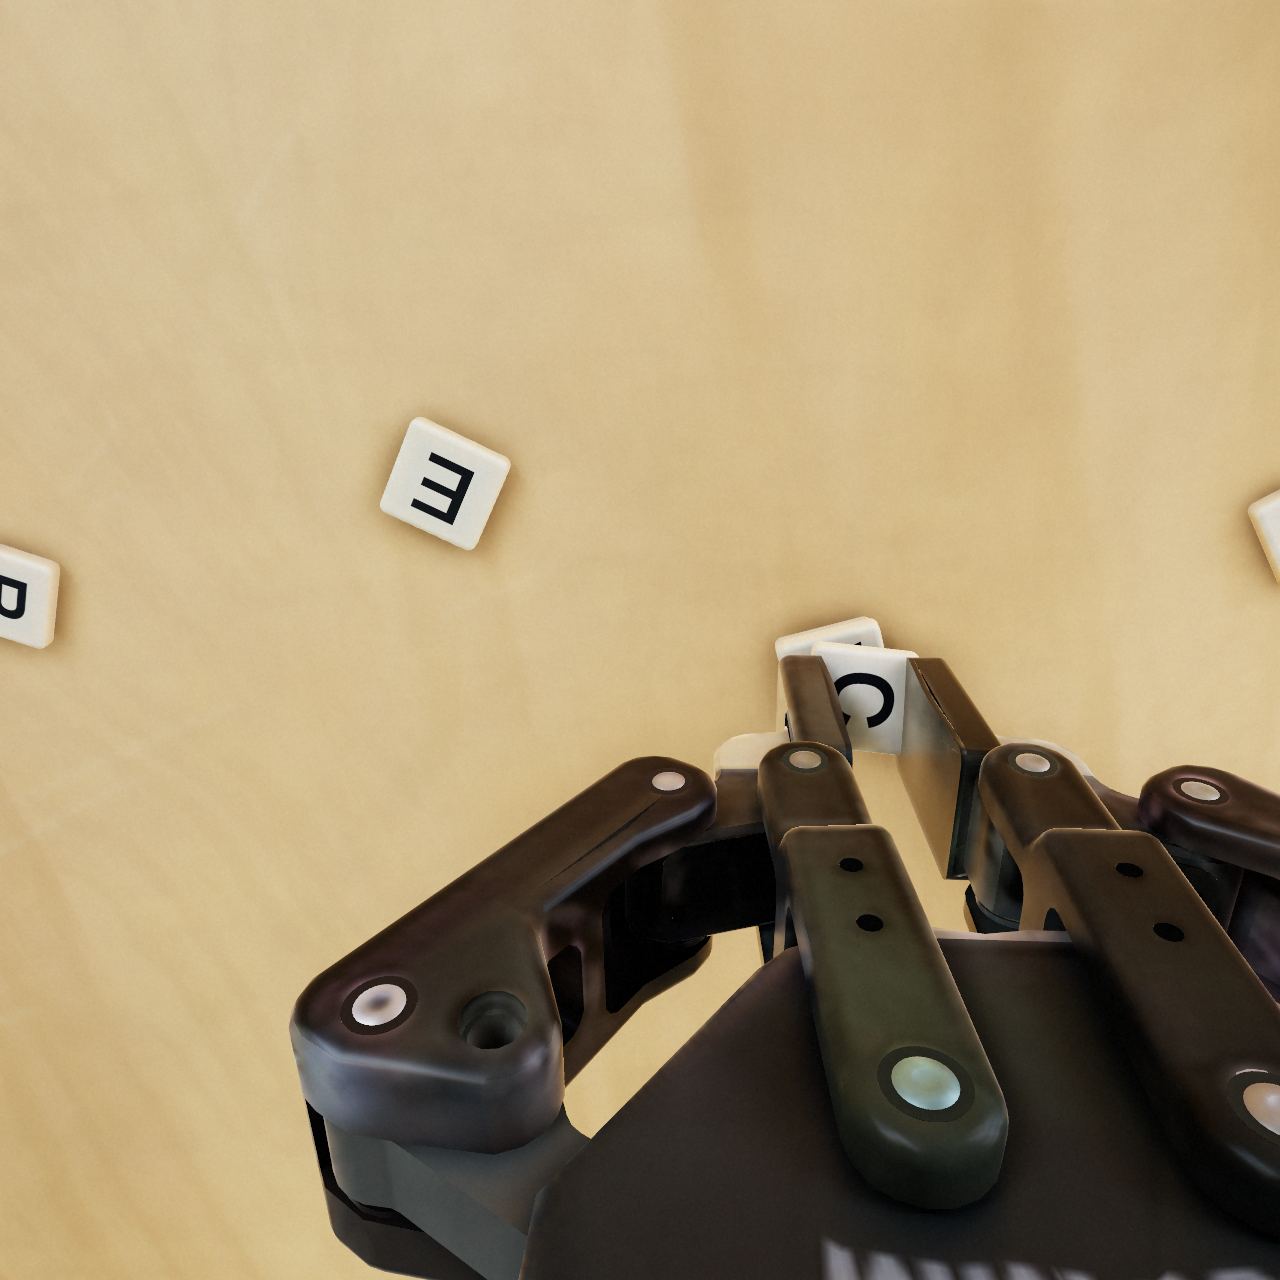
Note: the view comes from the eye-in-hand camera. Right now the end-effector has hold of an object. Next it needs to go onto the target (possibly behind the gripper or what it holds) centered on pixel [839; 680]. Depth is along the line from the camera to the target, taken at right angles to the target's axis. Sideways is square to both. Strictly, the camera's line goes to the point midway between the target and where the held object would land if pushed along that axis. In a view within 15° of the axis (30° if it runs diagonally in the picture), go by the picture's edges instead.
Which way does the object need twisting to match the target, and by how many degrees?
Counterclockwise, 22°

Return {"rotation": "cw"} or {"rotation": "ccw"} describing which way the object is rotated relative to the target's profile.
{"rotation": "cw"}

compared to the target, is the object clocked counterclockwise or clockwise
clockwise

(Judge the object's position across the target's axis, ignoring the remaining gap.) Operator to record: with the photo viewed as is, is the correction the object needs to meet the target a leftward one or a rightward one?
Leftward

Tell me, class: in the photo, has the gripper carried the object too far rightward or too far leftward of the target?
It has carried it too far rightward.

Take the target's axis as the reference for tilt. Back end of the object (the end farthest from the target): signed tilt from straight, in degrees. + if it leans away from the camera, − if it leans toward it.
-9°

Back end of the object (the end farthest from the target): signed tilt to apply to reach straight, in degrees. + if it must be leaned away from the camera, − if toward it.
9°

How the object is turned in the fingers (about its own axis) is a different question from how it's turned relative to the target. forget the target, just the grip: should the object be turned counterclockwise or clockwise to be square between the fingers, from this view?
counterclockwise

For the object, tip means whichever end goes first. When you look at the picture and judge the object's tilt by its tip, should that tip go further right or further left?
The tip should go further right.

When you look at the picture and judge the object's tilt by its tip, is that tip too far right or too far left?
The tip is too far left.
